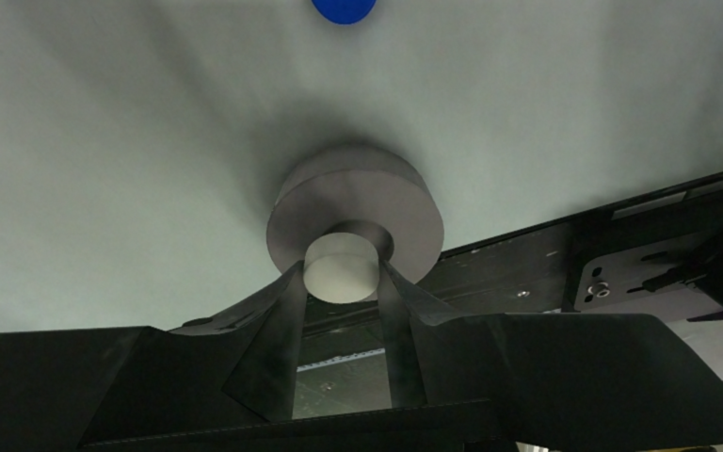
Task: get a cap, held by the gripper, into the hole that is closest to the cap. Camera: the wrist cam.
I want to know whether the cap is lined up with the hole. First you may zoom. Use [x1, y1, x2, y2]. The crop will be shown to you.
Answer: [240, 140, 440, 340]
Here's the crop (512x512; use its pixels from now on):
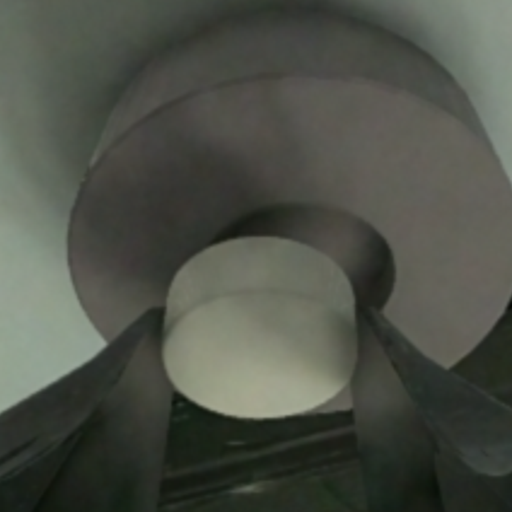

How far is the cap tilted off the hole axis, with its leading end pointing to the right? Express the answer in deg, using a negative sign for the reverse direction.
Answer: 0

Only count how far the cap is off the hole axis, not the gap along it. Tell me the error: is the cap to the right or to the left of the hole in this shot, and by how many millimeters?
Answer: To the left, 8.6 millimeters

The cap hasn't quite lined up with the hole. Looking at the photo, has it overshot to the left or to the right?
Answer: It has overshot to the left.

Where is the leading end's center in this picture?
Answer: (261, 307)

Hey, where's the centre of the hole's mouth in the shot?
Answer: (298, 280)

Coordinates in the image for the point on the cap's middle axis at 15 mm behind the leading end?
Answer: (260, 358)

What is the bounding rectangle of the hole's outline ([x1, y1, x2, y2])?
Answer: [199, 201, 395, 346]

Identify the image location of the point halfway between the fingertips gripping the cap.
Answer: (260, 305)

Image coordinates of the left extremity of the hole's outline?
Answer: (199, 280)

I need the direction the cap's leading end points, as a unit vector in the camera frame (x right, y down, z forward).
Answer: [-0.04, -0.61, 0.79]

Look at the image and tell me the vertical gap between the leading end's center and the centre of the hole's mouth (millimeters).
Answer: 7.1 mm

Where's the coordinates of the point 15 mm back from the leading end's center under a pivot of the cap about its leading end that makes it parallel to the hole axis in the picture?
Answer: (260, 358)

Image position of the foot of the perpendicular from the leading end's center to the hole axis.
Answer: (298, 301)
